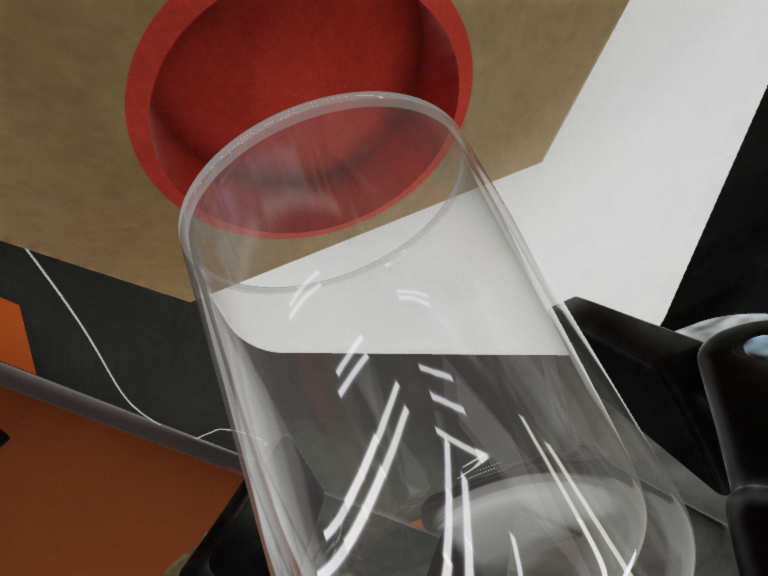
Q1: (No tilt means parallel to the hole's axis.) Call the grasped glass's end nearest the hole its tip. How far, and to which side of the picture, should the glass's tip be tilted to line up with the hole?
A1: 3° to the right

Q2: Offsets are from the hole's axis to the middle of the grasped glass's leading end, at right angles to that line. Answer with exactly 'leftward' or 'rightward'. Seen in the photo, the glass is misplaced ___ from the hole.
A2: leftward

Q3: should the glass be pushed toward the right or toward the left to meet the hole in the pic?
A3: toward the right

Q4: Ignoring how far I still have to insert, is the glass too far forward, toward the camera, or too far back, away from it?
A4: It's too far back.

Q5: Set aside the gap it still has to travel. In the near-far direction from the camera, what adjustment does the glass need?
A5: Move it nearer the camera.

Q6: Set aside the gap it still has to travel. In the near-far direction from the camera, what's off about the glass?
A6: It's too far from the camera.
